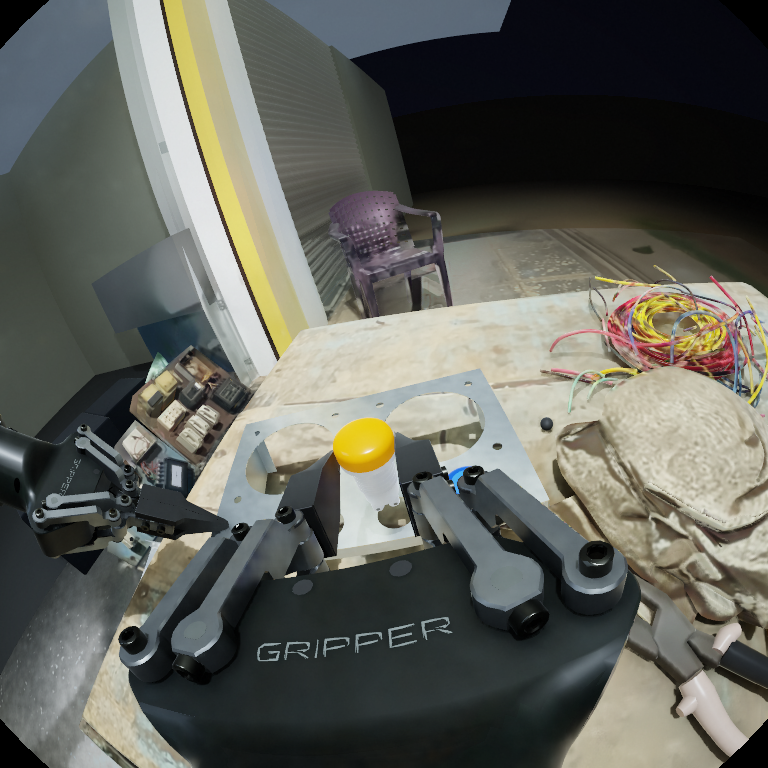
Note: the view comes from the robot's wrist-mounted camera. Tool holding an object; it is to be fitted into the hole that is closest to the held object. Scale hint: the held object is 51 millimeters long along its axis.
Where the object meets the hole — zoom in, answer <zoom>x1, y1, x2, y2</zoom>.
<zoom>310, 420, 460, 570</zoom>
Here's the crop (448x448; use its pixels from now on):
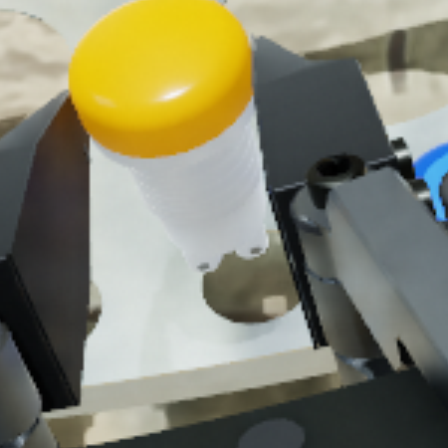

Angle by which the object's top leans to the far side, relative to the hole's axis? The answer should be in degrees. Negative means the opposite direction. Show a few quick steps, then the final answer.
If it were straight, the object would be seen about 38° from end-on
It's seen about 37° from end-on
Its top leans 38 - 37 = 1° to the near side, so its bottom points to the far side
Answer: -1

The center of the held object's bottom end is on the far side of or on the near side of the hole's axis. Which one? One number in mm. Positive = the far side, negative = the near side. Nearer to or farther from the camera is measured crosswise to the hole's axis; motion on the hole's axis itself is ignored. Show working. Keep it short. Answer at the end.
Bottom at (226, 242), hole at (257, 275)
Gap along the axis ≈ 13.6 mm
Pushed straight in, it lands at (243, 284)
Its miss has a component of 3.4 px to the near side
Scale that way ≈ 4.3 px/mm
Offset = 3.4 / 4.3 = 0.8 mm
Answer: -0.8
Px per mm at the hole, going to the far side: 4.3
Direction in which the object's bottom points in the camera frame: [0.22, 0.79, 0.57]
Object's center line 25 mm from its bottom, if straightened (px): (189, 152)
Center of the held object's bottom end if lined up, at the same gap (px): (240, 233)
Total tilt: 1 deg
